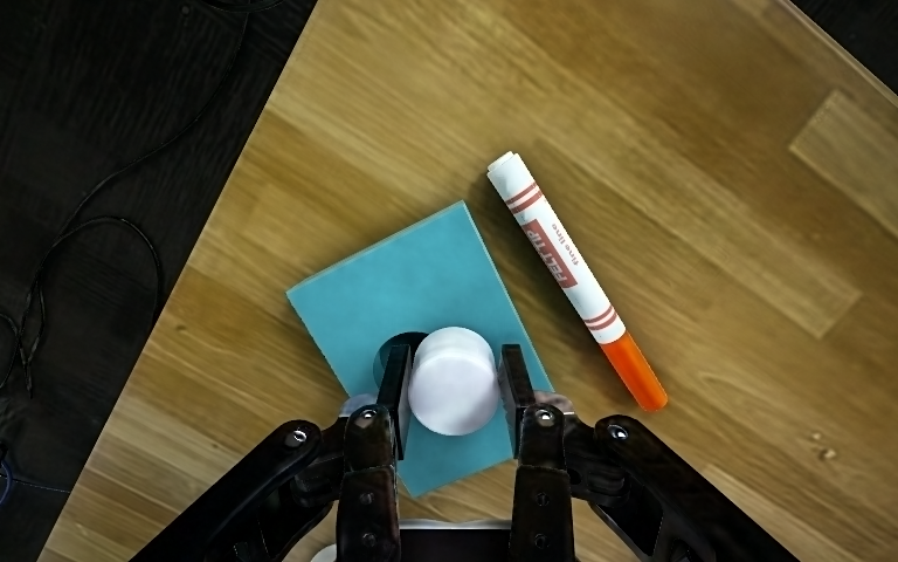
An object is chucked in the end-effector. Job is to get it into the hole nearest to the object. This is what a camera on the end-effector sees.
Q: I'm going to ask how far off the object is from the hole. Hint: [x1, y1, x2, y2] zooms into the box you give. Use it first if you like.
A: [290, 230, 530, 470]
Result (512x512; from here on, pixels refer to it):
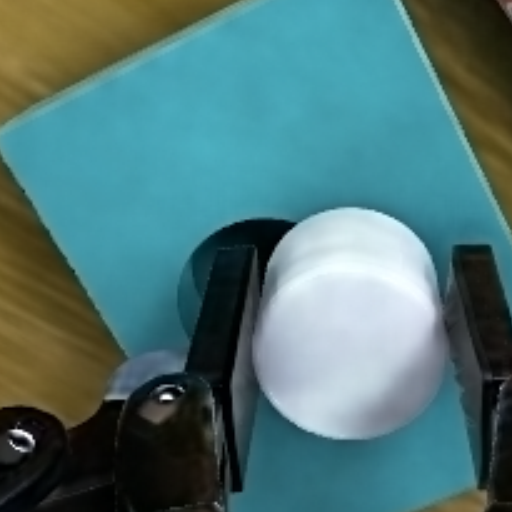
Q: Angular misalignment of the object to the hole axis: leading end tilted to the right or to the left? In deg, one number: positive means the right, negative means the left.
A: 0
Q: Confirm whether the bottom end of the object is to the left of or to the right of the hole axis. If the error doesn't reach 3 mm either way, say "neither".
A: right
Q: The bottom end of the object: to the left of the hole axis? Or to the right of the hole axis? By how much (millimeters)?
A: right, 16.3 mm
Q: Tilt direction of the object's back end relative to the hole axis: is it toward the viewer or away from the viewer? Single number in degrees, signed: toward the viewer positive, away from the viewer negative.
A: 0
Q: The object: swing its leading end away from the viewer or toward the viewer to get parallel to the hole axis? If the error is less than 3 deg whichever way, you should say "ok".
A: ok
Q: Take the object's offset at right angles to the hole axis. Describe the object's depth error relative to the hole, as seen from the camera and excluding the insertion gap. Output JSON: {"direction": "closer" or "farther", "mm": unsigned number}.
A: {"direction": "closer", "mm": 5.5}
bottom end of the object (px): [350, 288]
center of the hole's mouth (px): [267, 302]
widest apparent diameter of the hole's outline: 181 px
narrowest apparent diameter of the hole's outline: 163 px
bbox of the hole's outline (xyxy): [177, 218, 358, 382]
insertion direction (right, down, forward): [0.01, -0.26, 0.97]
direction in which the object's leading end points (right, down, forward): [0.02, -0.25, 0.97]
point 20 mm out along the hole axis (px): [257, 356]
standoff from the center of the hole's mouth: 1.1 mm
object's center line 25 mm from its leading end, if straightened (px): [350, 356]
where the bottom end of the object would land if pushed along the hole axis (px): [350, 285]
